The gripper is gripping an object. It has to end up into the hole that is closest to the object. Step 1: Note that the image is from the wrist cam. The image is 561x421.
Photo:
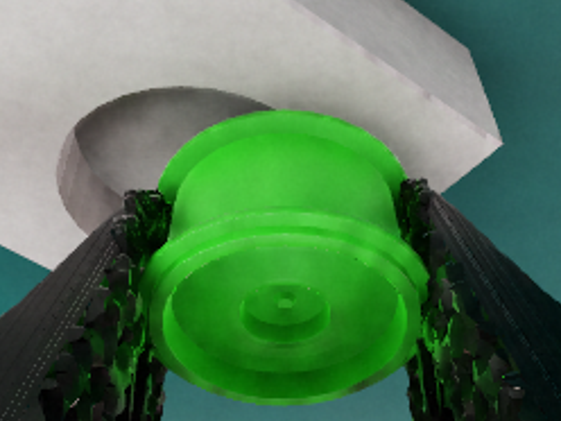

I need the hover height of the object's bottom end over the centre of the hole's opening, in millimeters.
2
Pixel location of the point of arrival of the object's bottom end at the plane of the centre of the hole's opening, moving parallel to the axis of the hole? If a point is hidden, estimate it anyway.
[283, 195]
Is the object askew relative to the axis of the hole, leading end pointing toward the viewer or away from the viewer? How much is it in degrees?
7.0° away
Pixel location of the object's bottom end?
[283, 209]
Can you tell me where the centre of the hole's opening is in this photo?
[193, 194]
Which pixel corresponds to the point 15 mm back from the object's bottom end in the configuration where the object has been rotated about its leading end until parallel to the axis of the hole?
[285, 299]
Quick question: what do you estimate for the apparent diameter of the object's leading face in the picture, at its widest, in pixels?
252
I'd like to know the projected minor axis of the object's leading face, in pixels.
189
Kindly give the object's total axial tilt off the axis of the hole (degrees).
7.1
